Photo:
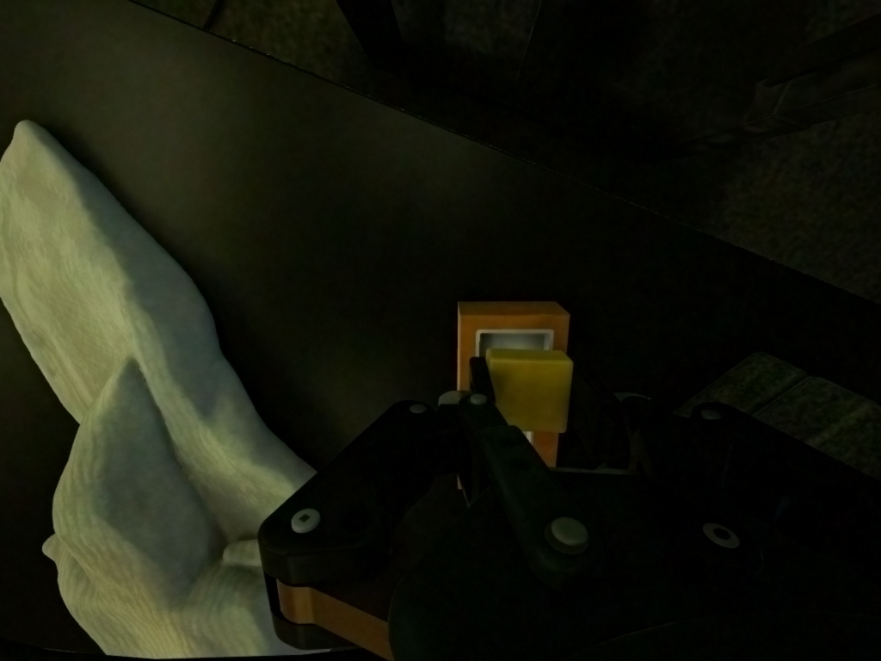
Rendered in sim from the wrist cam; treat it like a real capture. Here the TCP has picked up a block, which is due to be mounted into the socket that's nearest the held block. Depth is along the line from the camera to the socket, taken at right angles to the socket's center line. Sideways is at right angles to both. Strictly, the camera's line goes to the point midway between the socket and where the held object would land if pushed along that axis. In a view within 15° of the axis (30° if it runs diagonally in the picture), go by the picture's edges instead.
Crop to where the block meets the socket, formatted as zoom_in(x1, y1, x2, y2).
zoom_in(430, 300, 570, 440)
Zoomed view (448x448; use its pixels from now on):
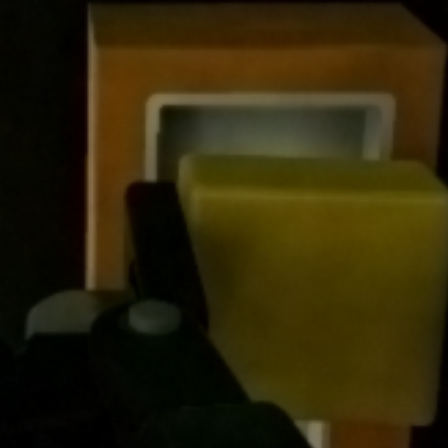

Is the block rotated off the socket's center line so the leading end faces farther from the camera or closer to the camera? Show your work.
If it were straight, the block would be seen about 27° from end-on
It's seen about 22° from end-on
Its rear end leans 27 - 22 = 5° closer to the camera, so its leading end points farther from the camera
=> Farther

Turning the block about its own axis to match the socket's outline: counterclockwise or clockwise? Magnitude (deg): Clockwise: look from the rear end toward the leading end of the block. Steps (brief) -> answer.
Across its leading end, its midline runs from (172, 259) to (414, 268)
Matched to the socket, that would run from (172, 263) to (415, 264)
So it's rolled about 2° clockwise
=> Counterclockwise, 2°

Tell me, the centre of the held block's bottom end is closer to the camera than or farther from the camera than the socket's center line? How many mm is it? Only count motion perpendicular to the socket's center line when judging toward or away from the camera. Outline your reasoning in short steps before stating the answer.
Leading end at (293, 264), socket at (265, 202)
Gap along the axis ≈ 26.0 mm
Pushed straight in, it lands at (262, 192)
Its miss has a component of 11.2 px closer to the camera
Scale that way ≈ 6.12 px/mm
Offset = 11.2 / 6.12 = 1.8 mm
=> Closer, 1.8 mm

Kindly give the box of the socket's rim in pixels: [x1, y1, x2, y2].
[153, 104, 383, 296]

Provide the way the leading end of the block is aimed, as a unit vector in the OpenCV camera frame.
[0.02, -0.22, 0.97]

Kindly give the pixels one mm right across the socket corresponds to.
6.6

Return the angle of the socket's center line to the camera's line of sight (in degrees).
24°

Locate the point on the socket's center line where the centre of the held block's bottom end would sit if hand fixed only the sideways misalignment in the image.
(297, 276)
